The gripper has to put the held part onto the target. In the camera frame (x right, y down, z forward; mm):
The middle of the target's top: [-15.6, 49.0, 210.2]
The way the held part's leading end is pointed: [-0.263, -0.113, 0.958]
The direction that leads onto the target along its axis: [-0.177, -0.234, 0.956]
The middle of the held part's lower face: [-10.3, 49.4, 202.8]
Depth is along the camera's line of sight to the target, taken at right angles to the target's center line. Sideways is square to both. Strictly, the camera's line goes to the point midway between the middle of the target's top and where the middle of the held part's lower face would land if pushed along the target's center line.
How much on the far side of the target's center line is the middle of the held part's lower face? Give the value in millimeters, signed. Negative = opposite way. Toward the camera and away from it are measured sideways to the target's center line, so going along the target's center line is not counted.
-0.5

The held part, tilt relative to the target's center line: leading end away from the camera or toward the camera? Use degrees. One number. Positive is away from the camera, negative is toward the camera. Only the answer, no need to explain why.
6

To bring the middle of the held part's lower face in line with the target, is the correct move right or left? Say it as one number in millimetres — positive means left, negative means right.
4.2

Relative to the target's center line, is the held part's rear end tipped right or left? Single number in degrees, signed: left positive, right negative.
-6
